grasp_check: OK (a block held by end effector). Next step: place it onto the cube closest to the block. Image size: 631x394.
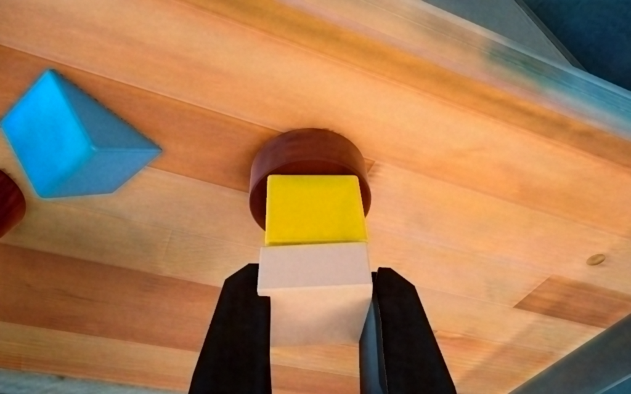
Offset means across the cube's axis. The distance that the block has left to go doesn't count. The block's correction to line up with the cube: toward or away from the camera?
Away

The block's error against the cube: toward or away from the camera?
Toward

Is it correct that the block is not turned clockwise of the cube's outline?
Yes

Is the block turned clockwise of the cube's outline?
No.

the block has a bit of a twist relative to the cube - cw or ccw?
ccw

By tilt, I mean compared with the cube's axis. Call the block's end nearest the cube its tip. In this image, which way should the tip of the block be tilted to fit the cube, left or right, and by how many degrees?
Left, 2 degrees

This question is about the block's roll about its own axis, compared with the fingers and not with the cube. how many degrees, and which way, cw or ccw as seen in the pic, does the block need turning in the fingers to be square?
8° cw

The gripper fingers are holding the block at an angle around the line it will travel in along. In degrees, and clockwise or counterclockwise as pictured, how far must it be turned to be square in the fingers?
8 degrees, clockwise
